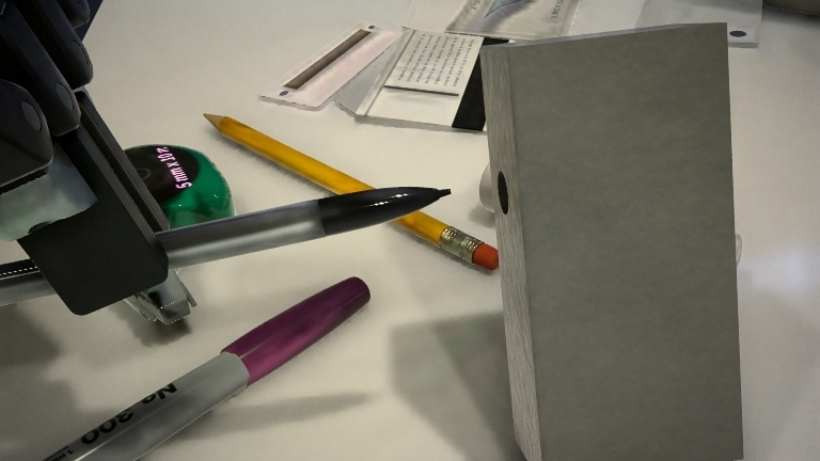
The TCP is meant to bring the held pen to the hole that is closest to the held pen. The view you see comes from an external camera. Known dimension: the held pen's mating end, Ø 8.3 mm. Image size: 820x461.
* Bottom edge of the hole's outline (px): (505, 215)
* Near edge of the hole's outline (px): (507, 192)
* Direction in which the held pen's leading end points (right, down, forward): [0.98, -0.20, 0.08]

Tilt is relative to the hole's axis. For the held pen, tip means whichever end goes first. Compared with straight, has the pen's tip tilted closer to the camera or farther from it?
Closer to the camera.

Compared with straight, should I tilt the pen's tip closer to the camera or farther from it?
Farther from the camera.
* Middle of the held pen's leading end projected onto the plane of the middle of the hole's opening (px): (502, 184)
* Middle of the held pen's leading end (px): (450, 191)
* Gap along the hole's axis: 11.6 mm
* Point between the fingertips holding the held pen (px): (129, 270)
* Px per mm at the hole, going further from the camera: 0.9
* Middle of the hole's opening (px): (502, 192)

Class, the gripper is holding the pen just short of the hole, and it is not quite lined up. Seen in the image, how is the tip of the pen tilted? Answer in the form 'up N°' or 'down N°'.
up 4.2°

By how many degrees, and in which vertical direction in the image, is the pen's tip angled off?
4.2° up
